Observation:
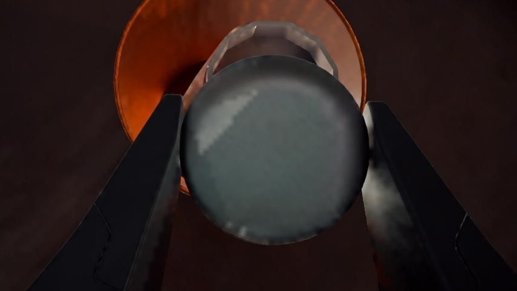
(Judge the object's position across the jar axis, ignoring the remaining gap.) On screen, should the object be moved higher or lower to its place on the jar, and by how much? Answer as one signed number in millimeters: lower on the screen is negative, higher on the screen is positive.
+19.9 mm
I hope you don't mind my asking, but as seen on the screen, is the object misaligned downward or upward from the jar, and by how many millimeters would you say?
Downward, 19.9 mm
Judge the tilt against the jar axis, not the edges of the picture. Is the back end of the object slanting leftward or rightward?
It slants leftward.
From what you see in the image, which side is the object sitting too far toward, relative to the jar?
The left
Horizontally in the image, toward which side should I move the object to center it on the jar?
The right.
